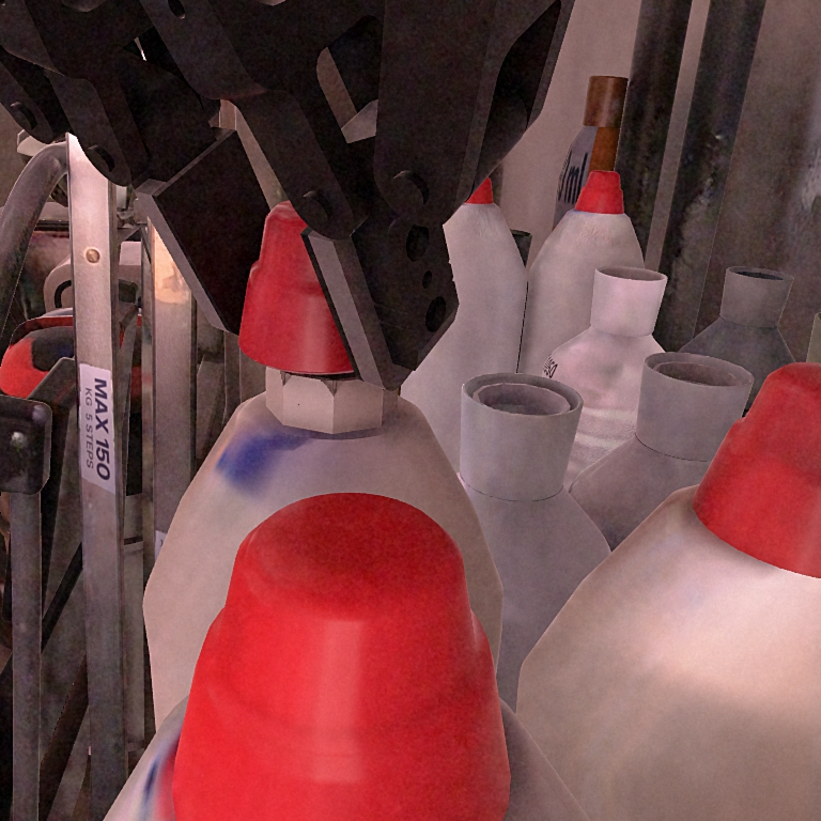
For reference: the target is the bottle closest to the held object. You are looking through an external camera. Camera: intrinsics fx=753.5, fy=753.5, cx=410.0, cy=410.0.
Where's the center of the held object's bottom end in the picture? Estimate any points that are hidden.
(323, 342)

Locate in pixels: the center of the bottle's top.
(333, 358)

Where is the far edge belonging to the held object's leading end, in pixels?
(324, 313)

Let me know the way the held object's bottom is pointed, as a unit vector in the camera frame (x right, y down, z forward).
[-0.03, 0.89, 0.45]

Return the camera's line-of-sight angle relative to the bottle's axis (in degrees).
71

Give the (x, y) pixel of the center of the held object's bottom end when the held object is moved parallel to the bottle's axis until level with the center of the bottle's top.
(323, 362)

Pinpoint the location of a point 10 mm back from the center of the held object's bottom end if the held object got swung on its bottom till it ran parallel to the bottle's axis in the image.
(324, 295)

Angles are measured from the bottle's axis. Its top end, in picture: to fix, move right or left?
right

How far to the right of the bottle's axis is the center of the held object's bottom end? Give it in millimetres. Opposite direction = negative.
-2.2

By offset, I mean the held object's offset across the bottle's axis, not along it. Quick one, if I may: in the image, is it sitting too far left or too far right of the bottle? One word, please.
left

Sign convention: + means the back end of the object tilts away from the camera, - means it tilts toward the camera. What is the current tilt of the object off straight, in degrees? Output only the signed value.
-4

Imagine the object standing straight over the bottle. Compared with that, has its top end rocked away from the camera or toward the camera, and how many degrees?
Toward the camera, 4 degrees.

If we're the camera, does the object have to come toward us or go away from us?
away from us

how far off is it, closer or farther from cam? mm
closer, 3.1 mm

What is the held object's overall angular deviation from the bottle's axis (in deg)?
5
